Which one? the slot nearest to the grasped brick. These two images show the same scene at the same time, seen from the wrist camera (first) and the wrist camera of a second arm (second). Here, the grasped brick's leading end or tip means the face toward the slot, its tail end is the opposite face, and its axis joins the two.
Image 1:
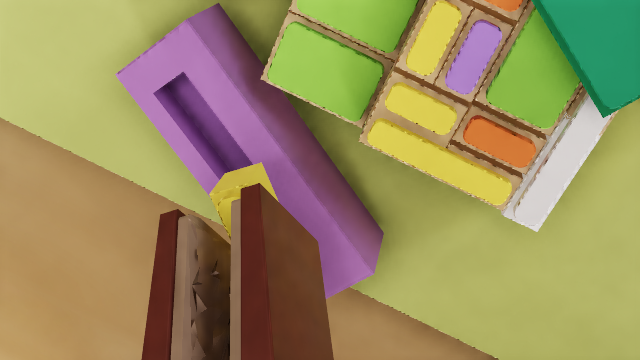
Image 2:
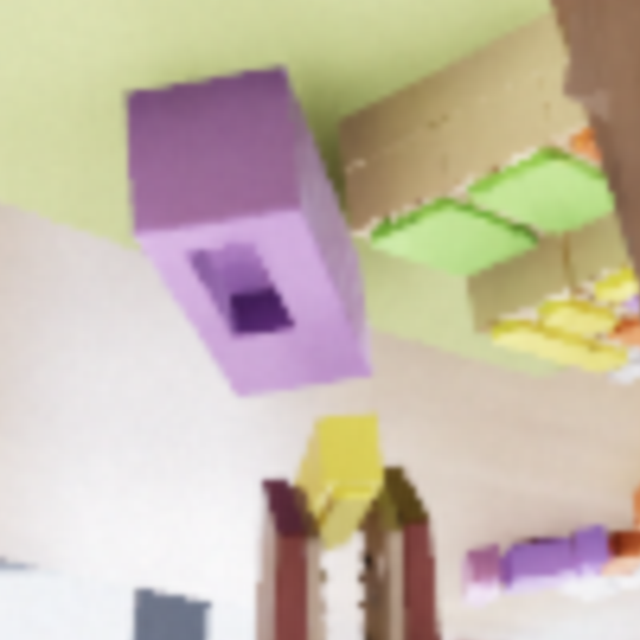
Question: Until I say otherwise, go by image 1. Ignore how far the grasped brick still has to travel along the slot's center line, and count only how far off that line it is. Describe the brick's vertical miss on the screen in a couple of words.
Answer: Too far down
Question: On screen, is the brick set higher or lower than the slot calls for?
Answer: lower
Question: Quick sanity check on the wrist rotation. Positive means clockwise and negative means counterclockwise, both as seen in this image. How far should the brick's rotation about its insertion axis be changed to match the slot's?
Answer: -15°
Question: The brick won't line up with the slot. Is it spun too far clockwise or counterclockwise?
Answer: It's spun 15° too far clockwise.
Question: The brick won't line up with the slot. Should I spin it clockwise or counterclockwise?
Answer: Spin it 15° counterclockwise.
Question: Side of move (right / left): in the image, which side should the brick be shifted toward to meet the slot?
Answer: Left
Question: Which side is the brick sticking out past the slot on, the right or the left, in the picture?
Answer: right
